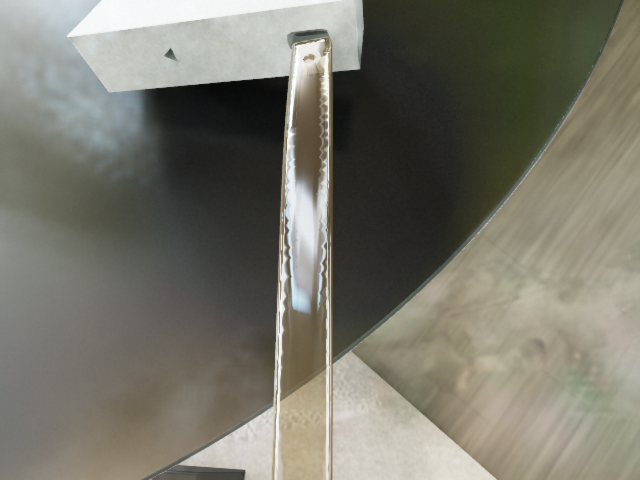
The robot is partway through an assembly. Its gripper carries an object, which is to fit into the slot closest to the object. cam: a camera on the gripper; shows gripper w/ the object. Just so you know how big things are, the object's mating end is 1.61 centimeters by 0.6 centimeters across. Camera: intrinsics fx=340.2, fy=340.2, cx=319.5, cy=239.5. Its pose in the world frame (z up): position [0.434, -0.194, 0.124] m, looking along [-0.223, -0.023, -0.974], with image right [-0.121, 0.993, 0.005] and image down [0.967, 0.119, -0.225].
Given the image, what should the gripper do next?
Tilt the object's tail end 7° to the left and 2° toward the viewer, pivoting on its leading end. Shift the object 1.8 mm to the left. Then slide it straight in.
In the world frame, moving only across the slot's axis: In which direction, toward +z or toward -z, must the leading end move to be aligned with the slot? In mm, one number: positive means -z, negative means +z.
-0.5
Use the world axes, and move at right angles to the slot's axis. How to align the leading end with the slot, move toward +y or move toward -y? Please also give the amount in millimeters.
1.8 mm -y
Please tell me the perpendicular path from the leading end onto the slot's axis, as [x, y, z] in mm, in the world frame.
[-0.2, -1.8, 0.5]
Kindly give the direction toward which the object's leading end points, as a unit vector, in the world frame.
[-0.96, -0.11, -0.27]
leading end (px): (312, 44)
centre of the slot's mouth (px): (308, 39)
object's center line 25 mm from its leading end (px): (310, 86)
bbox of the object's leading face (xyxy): [292, 34, 331, 53]
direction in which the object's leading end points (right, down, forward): [0.01, -0.88, 0.47]
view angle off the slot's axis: 28°
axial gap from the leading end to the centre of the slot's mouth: 1.9 mm
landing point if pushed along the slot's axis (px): (312, 41)
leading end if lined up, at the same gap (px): (307, 42)
